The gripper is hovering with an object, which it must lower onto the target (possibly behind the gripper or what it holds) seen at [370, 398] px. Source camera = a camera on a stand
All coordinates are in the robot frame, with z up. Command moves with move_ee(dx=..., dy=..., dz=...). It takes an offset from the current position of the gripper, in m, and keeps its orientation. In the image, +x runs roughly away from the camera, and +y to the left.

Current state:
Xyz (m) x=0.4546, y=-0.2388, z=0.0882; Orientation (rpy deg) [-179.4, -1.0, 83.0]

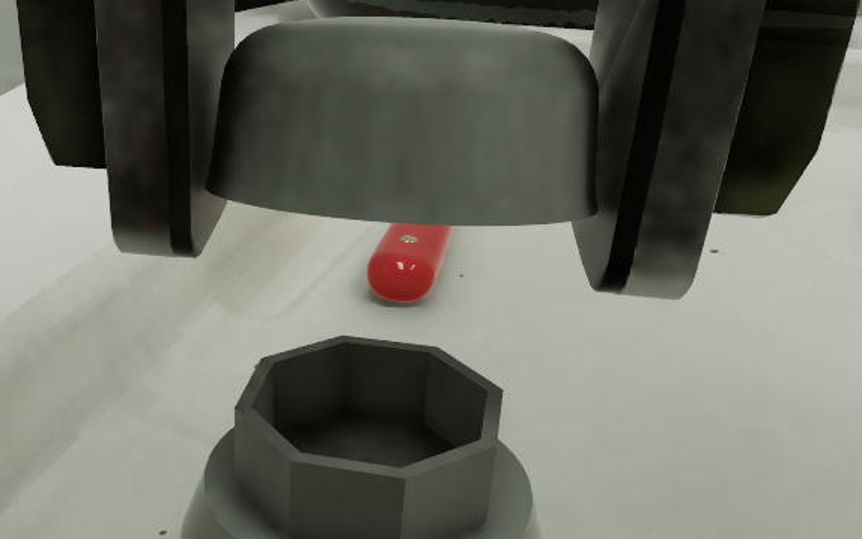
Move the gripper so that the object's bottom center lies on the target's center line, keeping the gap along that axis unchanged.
move_ee(dx=0.0016, dy=0.0008, dz=0.0000)
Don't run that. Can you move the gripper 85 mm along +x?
move_ee(dx=0.0850, dy=0.0000, dz=0.0000)
